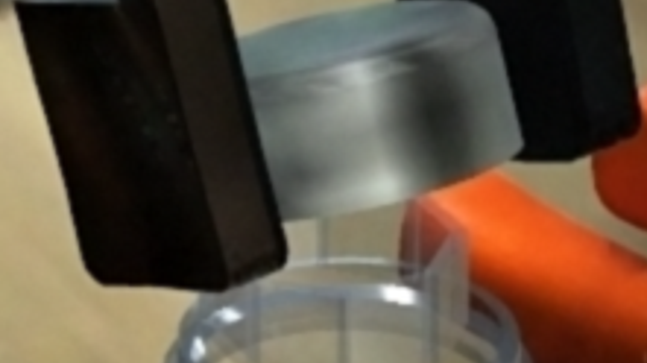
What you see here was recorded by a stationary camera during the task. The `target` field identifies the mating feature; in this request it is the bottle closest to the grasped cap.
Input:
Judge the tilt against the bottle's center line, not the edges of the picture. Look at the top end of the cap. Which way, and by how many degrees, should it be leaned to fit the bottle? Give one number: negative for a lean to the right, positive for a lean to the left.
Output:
-13°
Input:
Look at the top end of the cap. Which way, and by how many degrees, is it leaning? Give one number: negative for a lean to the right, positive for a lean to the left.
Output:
+13°
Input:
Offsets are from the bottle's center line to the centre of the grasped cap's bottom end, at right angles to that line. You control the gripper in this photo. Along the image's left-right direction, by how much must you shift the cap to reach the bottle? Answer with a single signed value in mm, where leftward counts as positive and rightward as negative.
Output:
+2.1 mm
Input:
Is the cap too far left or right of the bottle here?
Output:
right
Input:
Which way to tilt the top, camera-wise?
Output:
Toward the camera.
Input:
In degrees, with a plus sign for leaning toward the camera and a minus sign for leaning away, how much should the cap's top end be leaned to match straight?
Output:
+15°
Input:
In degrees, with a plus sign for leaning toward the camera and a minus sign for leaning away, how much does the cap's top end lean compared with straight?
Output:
-15°
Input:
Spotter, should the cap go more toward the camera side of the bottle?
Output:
No
